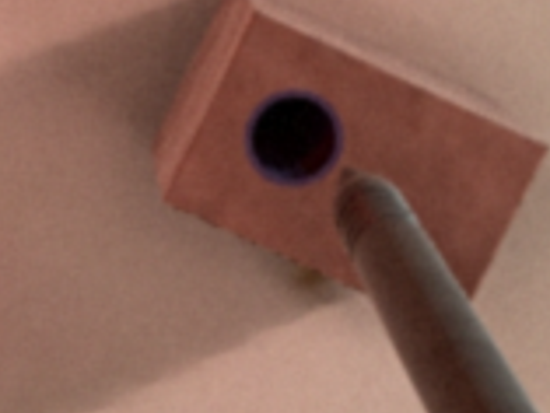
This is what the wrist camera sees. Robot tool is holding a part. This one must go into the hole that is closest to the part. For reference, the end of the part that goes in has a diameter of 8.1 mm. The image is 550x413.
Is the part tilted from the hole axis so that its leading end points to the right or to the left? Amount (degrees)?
left, 1°
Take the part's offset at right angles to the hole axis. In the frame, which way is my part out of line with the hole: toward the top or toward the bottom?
bottom
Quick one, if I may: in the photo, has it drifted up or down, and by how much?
Down, 2.2 mm
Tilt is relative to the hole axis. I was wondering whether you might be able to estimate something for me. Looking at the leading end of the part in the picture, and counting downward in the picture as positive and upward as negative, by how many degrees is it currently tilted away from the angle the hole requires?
-4°
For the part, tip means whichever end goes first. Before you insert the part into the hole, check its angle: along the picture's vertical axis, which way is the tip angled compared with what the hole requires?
Up
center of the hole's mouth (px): (294, 138)
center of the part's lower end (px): (344, 169)
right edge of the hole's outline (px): (336, 138)
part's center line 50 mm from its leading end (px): (427, 317)
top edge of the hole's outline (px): (294, 96)
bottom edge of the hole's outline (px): (293, 180)
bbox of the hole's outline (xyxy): [251, 96, 336, 179]
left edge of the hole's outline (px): (251, 138)
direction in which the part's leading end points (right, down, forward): [-0.06, -0.22, 0.97]
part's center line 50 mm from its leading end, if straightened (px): (416, 281)
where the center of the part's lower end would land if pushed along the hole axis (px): (335, 155)
